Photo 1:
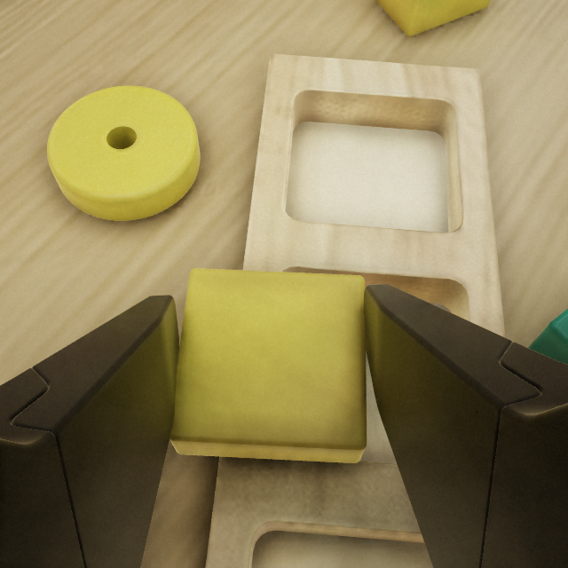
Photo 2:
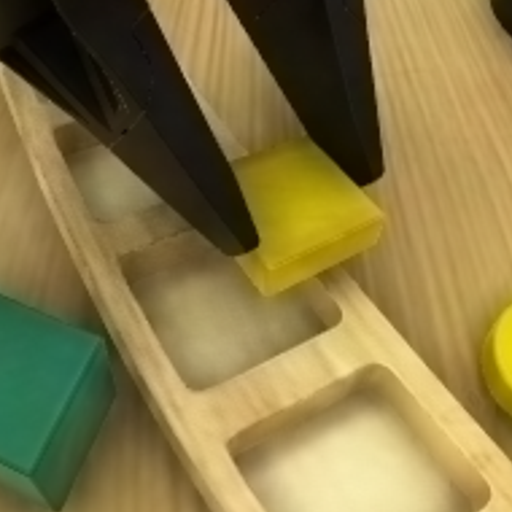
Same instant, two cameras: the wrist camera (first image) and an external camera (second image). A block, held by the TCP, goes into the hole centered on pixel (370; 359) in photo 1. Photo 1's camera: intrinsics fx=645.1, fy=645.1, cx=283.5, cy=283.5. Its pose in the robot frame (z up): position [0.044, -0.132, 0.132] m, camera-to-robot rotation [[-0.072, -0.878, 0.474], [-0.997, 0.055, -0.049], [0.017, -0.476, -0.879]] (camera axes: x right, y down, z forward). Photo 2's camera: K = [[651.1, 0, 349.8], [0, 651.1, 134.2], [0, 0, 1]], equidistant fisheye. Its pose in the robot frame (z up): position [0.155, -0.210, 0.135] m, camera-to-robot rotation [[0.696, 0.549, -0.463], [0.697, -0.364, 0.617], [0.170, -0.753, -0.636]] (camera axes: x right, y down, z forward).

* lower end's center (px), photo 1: [272, 373]
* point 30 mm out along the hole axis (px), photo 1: [397, 287]
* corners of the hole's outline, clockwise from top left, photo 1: [277, 264], [467, 279], [479, 471], [259, 452]
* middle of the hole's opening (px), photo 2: [228, 289]
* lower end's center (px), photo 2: [284, 225]
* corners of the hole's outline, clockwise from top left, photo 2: [113, 257], [259, 203], [350, 319], [191, 396]
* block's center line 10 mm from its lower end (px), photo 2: [289, 196]
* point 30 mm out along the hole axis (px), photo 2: [233, 198]
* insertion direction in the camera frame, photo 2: [-0.17, 0.75, 0.64]
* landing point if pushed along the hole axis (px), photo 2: [282, 241]
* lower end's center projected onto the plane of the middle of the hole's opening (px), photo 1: [272, 384]
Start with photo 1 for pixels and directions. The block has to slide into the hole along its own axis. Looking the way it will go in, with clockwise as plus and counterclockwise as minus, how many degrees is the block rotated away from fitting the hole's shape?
-2°
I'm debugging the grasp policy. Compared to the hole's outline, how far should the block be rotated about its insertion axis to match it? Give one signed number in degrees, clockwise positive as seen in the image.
2°
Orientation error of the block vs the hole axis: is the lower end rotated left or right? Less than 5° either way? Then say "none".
none
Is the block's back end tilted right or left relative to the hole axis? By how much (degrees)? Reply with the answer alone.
1° left
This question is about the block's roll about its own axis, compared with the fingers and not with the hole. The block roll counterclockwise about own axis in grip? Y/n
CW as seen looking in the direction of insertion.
no
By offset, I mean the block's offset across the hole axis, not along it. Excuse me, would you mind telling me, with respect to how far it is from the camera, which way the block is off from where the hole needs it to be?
Too near the camera
